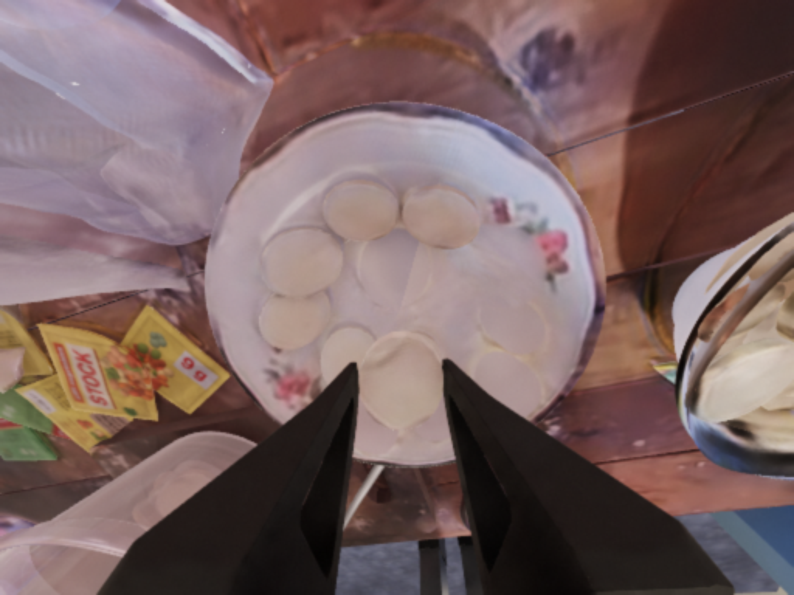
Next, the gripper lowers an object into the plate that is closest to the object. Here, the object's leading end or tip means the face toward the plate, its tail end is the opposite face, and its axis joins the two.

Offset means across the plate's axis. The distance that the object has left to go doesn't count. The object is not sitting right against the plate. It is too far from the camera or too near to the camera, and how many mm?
Too far from the camera, by 3.9 mm.
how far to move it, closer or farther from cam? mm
closer, 3.9 mm
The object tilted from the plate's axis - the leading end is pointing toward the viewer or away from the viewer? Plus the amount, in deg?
7.4 degrees toward
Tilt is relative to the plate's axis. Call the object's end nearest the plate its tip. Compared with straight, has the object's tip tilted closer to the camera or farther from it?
Closer to the camera.
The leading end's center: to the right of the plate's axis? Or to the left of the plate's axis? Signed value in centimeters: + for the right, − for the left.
+0.44
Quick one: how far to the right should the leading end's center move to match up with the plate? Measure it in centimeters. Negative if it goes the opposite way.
-0.44
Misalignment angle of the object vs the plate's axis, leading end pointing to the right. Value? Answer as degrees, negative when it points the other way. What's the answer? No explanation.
-1.1
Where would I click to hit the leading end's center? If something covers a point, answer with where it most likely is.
(400, 381)
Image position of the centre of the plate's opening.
(396, 342)
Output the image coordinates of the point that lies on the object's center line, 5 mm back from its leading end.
(400, 390)
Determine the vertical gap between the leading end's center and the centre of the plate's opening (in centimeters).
2.90
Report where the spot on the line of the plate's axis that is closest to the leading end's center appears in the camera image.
(392, 374)
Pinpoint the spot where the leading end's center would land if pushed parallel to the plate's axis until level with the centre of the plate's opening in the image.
(403, 349)
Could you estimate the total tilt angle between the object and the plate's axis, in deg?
7.5
